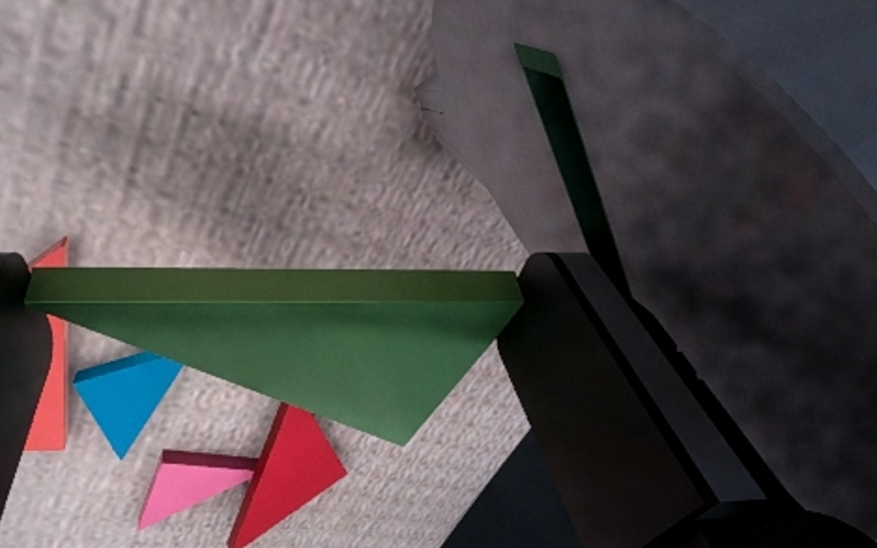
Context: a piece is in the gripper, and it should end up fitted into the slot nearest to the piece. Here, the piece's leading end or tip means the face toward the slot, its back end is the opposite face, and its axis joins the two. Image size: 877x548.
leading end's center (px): (520, 285)
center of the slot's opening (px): (597, 237)
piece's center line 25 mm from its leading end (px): (384, 340)
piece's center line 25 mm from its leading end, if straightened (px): (384, 369)
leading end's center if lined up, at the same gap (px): (520, 284)
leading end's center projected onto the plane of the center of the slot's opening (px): (597, 238)
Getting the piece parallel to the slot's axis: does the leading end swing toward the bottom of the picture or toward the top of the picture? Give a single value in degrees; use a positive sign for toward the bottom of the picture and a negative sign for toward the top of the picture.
-10
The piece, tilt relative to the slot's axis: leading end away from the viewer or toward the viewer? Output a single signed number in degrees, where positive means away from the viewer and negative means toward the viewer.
-19
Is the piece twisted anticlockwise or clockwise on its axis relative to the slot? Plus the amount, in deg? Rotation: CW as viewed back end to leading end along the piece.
15° clockwise
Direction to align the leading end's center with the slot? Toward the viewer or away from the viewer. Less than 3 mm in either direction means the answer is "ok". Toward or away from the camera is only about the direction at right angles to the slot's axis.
ok
